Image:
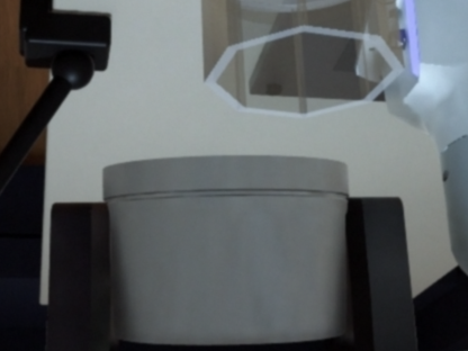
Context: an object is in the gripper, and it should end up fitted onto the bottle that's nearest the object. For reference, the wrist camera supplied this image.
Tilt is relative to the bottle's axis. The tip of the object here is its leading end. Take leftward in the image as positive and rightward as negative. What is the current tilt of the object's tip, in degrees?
-2°
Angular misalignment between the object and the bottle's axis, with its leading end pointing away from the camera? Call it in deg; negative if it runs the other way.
-16
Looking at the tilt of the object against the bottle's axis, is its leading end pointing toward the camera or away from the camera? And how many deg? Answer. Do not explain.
16° toward
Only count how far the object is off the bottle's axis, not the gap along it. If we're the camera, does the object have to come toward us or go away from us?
toward us
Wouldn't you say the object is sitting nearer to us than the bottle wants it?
No
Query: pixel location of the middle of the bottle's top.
(303, 76)
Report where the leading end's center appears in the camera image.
(224, 167)
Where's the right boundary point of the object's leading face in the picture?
(347, 163)
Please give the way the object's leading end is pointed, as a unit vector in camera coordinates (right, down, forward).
[-0.02, -0.99, 0.15]
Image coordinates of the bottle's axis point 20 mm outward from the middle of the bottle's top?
(315, 222)
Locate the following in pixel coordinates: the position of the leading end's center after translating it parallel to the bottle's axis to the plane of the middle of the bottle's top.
(221, 90)
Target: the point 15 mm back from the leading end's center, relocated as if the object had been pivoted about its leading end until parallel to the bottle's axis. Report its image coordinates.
(229, 281)
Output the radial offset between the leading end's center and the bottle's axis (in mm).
11.0
